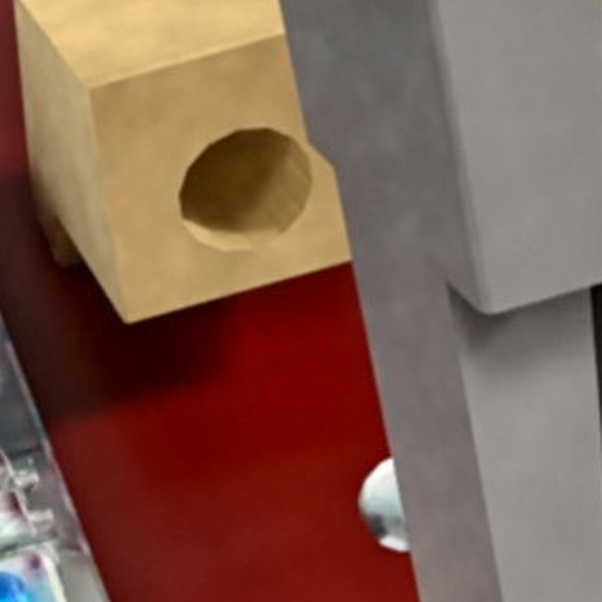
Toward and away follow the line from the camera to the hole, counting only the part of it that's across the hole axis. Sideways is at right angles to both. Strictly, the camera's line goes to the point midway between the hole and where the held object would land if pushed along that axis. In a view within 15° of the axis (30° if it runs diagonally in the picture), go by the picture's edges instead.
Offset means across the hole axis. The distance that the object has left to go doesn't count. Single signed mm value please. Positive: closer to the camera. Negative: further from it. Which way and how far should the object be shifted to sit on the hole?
7.7
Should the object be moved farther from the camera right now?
No
